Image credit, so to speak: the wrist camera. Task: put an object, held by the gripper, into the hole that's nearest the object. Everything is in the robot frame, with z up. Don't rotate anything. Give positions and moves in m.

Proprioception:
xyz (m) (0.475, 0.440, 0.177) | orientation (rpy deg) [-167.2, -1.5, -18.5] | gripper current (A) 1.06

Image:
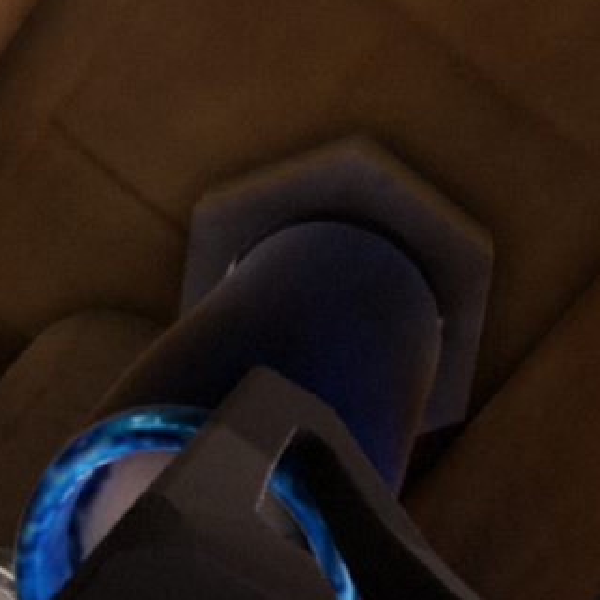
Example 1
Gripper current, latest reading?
1.06 A
